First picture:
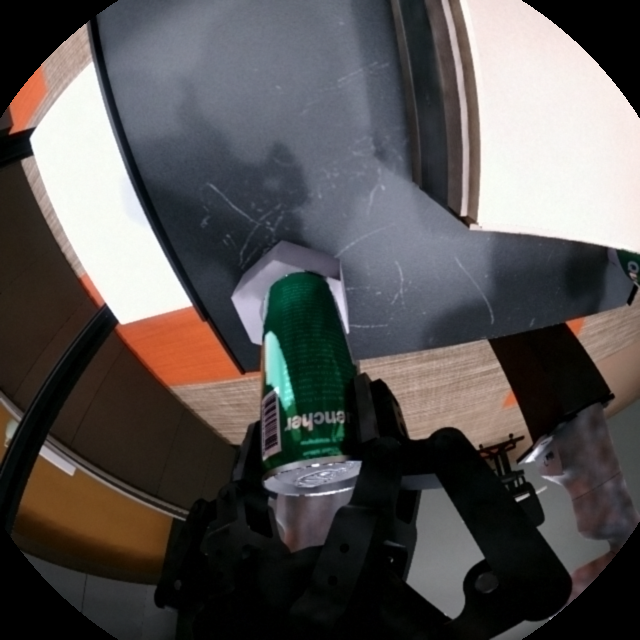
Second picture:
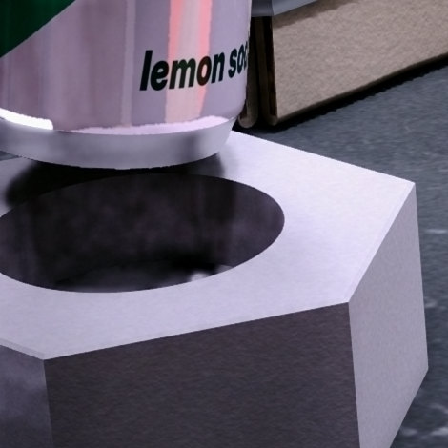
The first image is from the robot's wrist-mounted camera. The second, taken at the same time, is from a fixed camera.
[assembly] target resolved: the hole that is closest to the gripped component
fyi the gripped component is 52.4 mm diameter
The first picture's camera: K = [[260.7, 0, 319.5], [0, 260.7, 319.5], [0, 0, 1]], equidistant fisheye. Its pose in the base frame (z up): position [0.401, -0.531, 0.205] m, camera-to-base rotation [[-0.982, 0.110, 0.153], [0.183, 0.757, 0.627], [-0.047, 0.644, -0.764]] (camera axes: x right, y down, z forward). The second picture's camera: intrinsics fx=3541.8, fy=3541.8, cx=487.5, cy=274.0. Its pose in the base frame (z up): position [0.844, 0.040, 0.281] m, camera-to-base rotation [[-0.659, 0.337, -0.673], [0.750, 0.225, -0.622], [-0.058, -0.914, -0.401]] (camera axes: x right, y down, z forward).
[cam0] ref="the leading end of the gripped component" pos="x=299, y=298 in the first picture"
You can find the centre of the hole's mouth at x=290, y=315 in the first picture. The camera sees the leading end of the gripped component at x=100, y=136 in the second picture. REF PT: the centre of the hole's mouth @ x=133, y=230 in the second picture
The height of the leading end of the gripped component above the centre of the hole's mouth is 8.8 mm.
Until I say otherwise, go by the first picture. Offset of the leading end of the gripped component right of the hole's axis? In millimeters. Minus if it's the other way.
4.0
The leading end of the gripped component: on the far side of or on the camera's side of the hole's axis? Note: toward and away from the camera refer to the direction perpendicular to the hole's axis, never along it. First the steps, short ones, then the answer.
The first picture: leading end at x=299, y=298, hole at x=290, y=315
The second picture: leading end at x=100, y=136, hole at x=133, y=230
Let g be the gap along the axis, d the offset away from the first picture's camera, and s the offset to the right in the first picture
s ≈ 4.0 mm
In the first picture it looks -14.1 mm out along the axis: 0.65 g + 0.76 d - 0.01 s = -14.1
In the second picture it looks 18.0 mm out along the axis: 0.92 g - 0.36 d + 0.12 s = 18.0
Solving: g = 8.8 mm, d = -26.1 mm
Answer: camera's side
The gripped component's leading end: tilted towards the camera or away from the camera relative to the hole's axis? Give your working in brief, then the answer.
Leading end at x=299, y=298
50 mm back along its center line: x=305, y=345
If it were straight, that would be at x=290, y=346
The difference has a component of 2.5 px towards the camera
At about 1.14 px/mm, that's 2.5 / 1.14 = 2.2 mm
Its back end leans asin(2.2 / 50) = 3° that way, so its leading end points away from the camera
Answer: away
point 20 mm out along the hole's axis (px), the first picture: x=287, y=332
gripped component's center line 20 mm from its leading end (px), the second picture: x=105, y=30
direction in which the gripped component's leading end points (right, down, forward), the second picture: [-0.08, 0.95, 0.29]
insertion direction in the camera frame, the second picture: [0.06, 0.91, 0.40]
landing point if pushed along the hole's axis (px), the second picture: x=105, y=180
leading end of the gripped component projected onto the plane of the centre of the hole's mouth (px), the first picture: x=300, y=291
